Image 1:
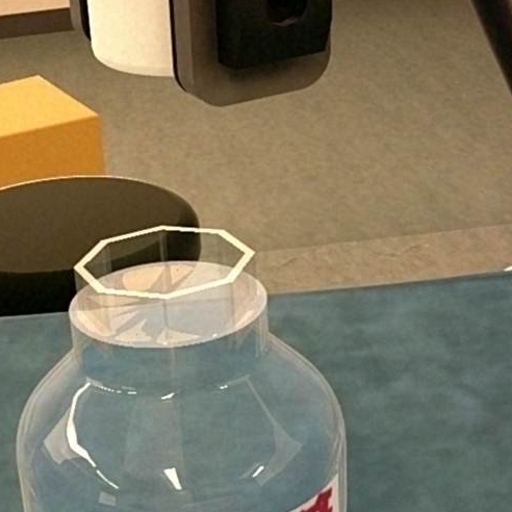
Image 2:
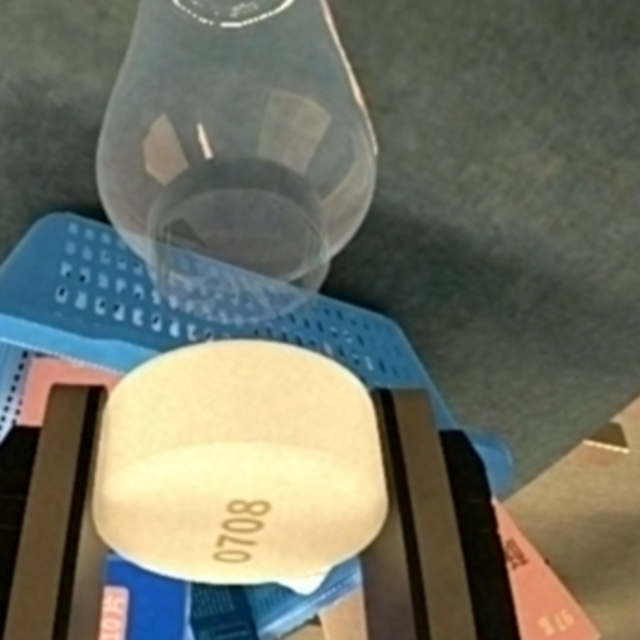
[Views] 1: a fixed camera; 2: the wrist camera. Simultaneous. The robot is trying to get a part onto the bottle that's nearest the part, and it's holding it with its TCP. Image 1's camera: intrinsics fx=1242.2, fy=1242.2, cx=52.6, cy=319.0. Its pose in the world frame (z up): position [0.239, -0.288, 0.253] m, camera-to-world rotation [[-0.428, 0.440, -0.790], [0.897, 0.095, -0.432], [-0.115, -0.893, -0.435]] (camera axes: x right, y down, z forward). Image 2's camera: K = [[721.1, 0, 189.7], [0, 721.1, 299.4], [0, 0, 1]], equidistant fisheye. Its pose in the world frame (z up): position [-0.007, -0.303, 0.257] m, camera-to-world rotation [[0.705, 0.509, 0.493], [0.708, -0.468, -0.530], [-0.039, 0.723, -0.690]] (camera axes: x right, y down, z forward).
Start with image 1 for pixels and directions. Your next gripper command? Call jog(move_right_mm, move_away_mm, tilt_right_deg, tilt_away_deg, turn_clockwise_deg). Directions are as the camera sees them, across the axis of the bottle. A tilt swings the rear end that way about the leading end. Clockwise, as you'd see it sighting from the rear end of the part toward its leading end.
jog(-9.3, -4.8, 0, 1, 0)
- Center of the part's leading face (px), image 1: x=205, y=46
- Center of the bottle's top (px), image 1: x=163, y=259
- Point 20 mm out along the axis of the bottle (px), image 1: x=154, y=147
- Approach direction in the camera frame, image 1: [0.12, 0.89, 0.44]
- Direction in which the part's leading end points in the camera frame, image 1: [0.11, 0.89, 0.44]
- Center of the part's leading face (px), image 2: x=238, y=422
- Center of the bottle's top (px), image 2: x=238, y=292
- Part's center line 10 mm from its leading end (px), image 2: x=239, y=487
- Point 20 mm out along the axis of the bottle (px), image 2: x=238, y=383
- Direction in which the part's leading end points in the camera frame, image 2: [0.03, -0.72, 0.69]
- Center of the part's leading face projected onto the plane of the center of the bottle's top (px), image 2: x=237, y=247
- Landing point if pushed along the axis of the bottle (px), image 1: x=217, y=244

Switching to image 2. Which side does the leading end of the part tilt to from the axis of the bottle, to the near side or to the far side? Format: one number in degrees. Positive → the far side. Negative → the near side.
0
